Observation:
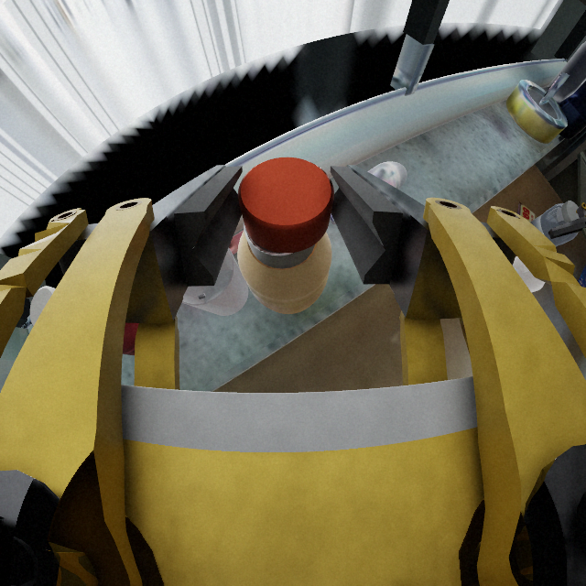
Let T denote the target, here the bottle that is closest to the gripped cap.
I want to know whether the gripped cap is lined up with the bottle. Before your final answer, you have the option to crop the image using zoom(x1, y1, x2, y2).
zoom(210, 140, 380, 310)
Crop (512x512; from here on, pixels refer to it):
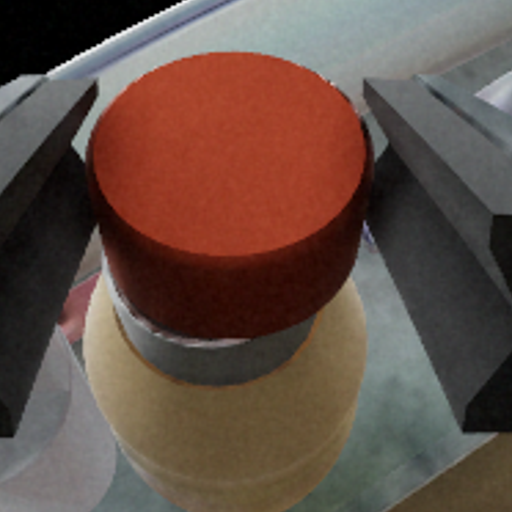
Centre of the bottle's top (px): [212, 246]
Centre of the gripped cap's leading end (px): [231, 226]
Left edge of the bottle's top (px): [99, 257]
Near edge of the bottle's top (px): [222, 353]
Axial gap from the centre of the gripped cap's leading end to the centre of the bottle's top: 3 mm
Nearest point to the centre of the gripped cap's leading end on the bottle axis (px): [211, 236]
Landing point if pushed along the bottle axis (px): [232, 235]
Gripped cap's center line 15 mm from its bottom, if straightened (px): [228, 178]

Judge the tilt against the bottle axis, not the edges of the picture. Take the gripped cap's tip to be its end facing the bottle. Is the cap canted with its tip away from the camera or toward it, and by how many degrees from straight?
Tip toward the camera, 8°

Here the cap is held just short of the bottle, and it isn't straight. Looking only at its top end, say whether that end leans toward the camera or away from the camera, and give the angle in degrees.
Away from the camera, 8°
